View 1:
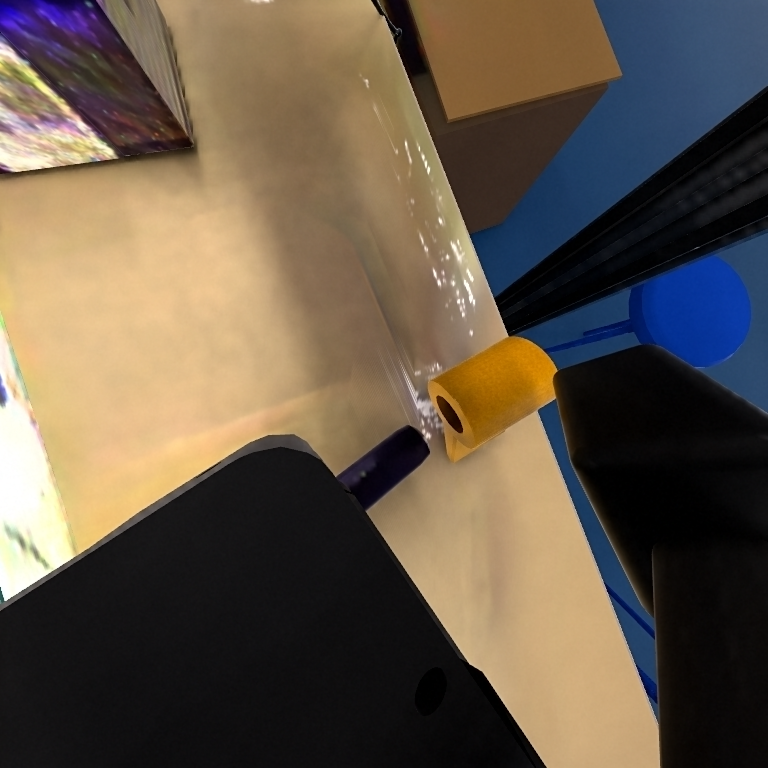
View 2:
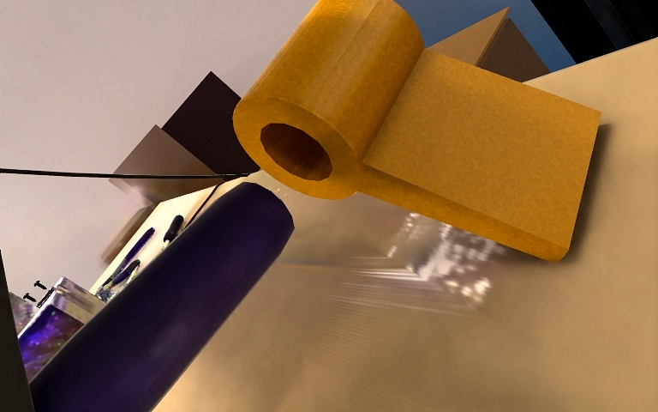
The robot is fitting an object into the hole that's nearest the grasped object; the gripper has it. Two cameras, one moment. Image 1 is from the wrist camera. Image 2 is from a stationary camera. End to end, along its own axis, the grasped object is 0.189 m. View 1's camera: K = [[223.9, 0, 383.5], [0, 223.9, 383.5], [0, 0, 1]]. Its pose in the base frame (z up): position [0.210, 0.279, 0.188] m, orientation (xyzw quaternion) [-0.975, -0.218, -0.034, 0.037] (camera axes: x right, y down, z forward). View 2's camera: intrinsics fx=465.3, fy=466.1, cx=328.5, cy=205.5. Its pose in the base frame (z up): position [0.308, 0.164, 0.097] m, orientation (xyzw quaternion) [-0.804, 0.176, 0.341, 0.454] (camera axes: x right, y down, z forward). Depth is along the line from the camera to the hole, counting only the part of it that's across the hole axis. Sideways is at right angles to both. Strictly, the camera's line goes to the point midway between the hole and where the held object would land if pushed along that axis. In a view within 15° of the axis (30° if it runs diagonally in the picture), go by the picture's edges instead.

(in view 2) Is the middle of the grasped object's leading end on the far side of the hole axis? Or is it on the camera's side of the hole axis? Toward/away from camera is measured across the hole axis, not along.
Camera's side
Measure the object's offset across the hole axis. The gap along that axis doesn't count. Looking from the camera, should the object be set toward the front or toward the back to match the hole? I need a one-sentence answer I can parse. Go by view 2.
It should be set toward the back.
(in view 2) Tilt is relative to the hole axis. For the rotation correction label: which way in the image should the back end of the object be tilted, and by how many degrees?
Right, 8°
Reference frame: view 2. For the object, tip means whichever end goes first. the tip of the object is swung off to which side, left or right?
right
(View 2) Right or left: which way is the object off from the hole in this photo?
It's off to the right.
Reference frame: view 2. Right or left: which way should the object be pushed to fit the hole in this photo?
It should be pushed to the left.
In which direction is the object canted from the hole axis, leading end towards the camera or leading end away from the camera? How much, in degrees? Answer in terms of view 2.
Away, 7°
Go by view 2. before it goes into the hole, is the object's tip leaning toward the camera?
no
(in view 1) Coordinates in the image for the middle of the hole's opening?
(448, 414)
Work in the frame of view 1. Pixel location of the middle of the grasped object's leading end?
(421, 437)
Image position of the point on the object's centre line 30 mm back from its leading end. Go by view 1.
(377, 471)
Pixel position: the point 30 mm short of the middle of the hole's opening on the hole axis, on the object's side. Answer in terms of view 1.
(403, 441)
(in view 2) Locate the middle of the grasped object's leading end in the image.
(269, 204)
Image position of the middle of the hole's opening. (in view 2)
(295, 153)
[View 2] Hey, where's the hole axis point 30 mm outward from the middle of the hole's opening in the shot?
(243, 234)
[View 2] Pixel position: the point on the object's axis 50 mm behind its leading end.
(131, 356)
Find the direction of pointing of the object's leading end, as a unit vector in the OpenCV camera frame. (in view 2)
[0.51, -0.64, 0.57]
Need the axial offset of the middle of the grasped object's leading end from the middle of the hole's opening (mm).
20 mm
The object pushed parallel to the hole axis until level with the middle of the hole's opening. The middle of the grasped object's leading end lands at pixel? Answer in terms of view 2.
(302, 151)
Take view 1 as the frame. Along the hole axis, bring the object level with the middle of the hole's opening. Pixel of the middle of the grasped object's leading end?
(451, 419)
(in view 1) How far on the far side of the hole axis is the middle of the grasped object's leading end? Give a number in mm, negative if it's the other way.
+1
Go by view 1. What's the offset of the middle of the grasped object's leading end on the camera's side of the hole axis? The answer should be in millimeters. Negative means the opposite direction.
-1
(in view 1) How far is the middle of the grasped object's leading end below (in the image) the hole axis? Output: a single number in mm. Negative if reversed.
+3
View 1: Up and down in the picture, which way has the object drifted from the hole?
Down
